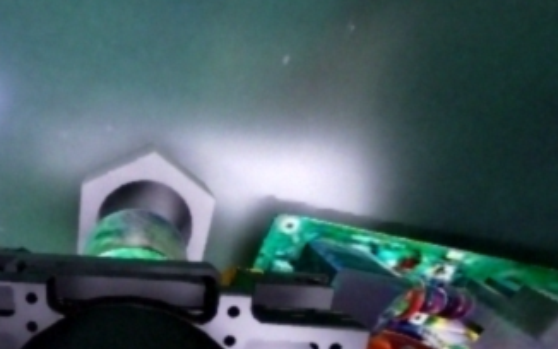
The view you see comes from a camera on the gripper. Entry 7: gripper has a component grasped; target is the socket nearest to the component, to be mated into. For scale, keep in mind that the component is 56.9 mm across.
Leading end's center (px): (134, 258)
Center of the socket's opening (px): (143, 229)
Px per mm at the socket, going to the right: 1.7
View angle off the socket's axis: 19°
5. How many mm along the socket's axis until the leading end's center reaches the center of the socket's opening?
Unclear from this far: about 6 to 29 mm. A closer look would settle it.
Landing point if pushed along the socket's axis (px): (134, 241)
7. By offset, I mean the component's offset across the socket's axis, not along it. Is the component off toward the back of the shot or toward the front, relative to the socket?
Toward the back
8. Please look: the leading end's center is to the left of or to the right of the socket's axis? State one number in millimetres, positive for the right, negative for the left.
-5
